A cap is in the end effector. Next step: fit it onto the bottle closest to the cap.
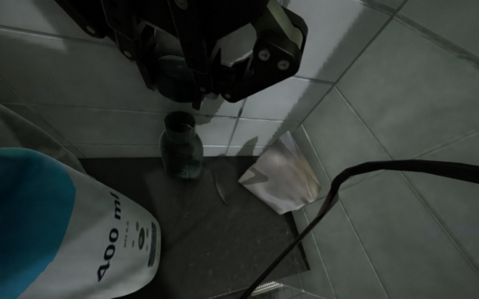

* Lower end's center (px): (177, 90)
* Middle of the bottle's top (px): (180, 121)
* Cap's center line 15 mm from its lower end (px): (179, 76)
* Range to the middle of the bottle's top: 18.2 cm
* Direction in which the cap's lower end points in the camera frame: [-0.40, 0.51, 0.76]
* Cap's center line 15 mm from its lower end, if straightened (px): (176, 75)
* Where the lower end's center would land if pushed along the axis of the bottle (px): (179, 114)
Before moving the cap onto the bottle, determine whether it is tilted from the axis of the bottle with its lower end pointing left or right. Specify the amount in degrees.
8° left
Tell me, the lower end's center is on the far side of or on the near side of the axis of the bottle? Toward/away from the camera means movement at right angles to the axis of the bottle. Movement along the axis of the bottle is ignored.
Far side
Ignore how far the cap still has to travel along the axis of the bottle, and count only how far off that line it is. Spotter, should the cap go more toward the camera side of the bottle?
Yes
